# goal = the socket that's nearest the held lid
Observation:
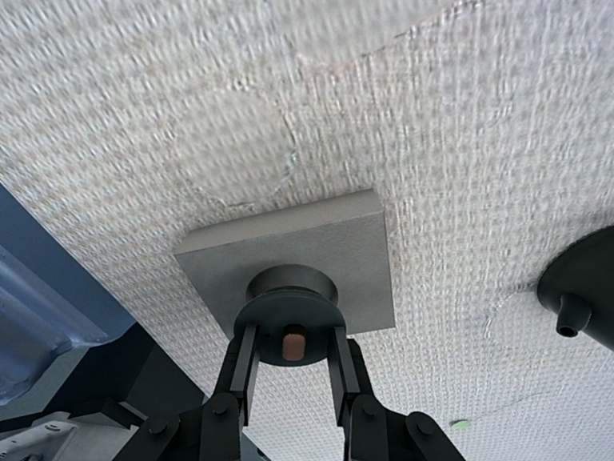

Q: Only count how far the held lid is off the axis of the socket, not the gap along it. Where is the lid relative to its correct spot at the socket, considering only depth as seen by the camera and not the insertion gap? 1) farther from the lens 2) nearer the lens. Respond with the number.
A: 2
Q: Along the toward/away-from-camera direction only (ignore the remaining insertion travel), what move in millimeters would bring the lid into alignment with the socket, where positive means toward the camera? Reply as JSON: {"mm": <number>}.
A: {"mm": -12.2}
